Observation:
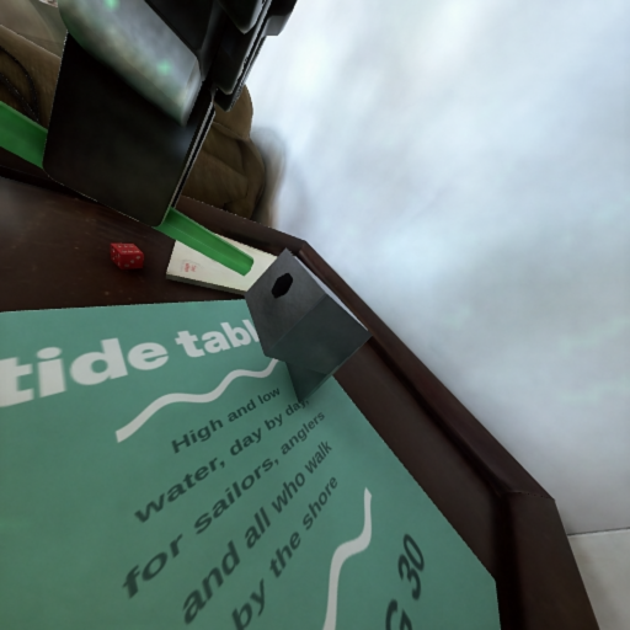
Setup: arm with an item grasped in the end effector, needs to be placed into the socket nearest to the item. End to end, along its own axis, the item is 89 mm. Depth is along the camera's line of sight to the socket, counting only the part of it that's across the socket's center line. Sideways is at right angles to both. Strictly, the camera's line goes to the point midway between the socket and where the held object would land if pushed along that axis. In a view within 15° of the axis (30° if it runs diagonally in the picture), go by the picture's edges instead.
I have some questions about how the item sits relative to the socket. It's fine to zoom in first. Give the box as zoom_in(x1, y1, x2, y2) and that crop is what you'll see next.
zoom_in(140, 160, 320, 340)
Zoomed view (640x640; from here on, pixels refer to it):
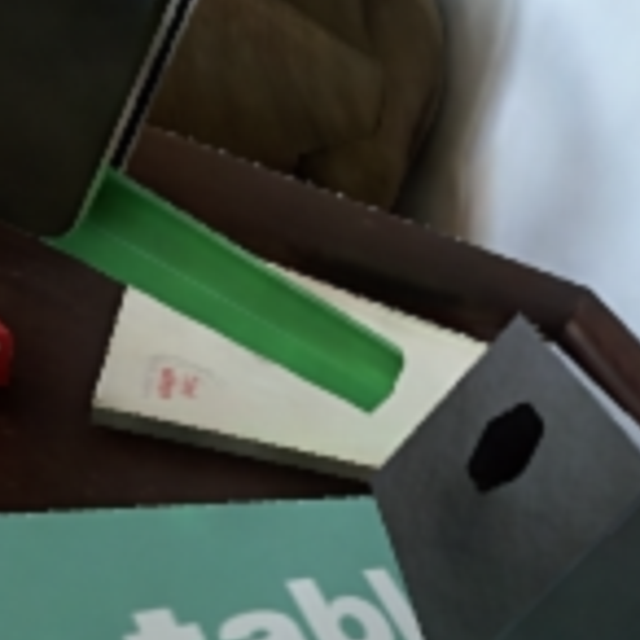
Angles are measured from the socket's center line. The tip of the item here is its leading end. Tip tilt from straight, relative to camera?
8° toward the camera.
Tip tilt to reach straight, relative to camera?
8° away from the camera.
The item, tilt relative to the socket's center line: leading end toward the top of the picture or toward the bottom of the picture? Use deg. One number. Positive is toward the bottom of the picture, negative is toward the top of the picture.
-5
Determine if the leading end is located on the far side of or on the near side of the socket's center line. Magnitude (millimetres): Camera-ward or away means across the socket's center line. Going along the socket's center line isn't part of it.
far side, 11 mm
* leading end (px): [386, 381]
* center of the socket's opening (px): [504, 447]
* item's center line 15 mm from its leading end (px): [256, 306]
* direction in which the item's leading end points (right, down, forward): [0.68, 0.36, 0.63]
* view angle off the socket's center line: 56°
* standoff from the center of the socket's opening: 11 mm
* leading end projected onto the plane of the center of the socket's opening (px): [457, 431]
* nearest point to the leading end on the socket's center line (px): [431, 394]
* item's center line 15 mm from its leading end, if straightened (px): [266, 297]
